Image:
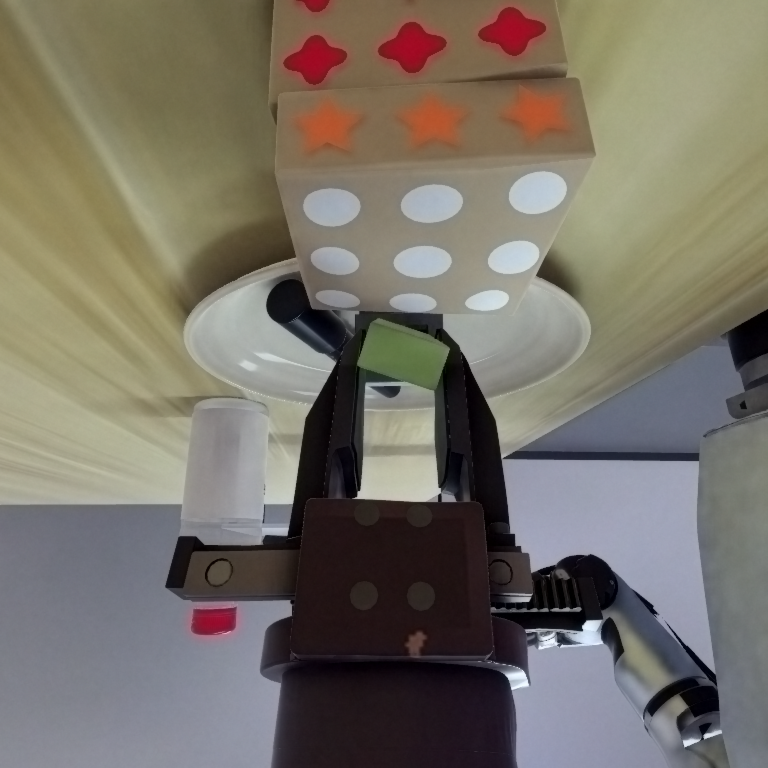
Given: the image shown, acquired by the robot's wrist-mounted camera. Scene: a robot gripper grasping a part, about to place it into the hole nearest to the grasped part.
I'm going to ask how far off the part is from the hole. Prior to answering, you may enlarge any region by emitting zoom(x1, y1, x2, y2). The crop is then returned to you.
zoom(320, 220, 460, 360)
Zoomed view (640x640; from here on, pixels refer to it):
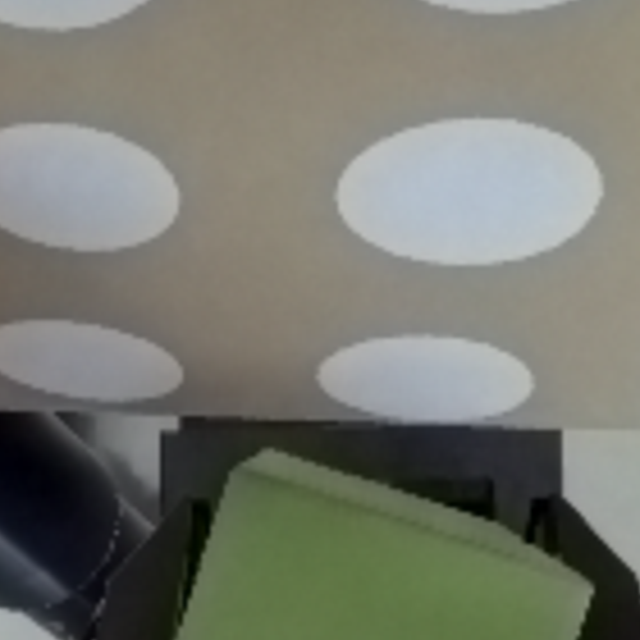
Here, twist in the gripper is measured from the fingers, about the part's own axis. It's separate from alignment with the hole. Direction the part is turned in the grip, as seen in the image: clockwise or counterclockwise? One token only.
clockwise
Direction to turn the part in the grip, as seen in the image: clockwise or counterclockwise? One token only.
counterclockwise
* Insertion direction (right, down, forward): [0.03, 0.07, 1.00]
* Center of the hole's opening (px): (367, 553)
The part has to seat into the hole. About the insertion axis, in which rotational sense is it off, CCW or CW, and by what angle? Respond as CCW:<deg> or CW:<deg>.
CW:19
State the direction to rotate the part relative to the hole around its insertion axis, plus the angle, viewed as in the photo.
counterclockwise, 19°
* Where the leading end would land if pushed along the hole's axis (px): (362, 557)
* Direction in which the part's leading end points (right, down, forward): [0.01, -0.14, 0.99]
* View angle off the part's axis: 3°
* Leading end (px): (362, 553)
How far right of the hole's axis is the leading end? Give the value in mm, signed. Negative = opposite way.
-0.4
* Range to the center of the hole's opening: 21.2 cm
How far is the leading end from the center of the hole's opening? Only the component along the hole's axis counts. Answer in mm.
Unclear from nearly end-on: roughly 0 to 7 mm. A look from the side would settle it.
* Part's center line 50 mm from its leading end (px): (373, 596)
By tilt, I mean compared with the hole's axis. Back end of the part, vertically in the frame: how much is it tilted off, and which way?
12°, down
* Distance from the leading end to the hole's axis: 0.5 mm
